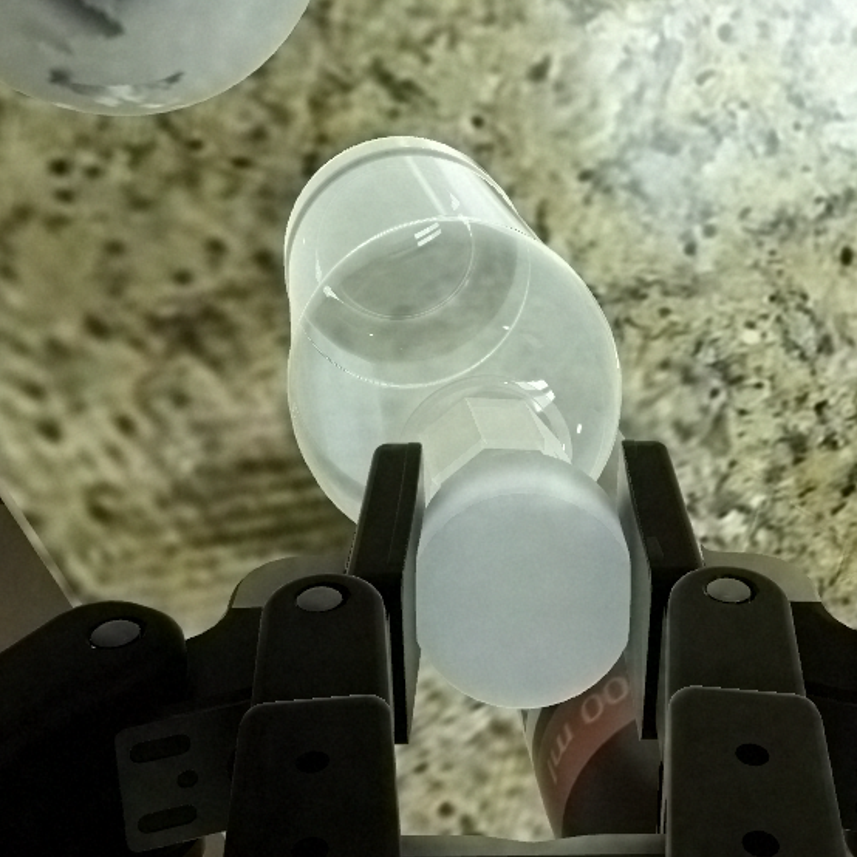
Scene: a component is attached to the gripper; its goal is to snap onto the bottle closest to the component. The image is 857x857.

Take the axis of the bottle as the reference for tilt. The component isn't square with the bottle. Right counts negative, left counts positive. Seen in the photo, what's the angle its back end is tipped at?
6°
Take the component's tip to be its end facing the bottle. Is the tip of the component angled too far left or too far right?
Too far right
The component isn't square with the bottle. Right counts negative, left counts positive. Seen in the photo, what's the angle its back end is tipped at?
6°
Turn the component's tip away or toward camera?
toward
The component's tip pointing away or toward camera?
away
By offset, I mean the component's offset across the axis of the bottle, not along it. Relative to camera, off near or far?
Far
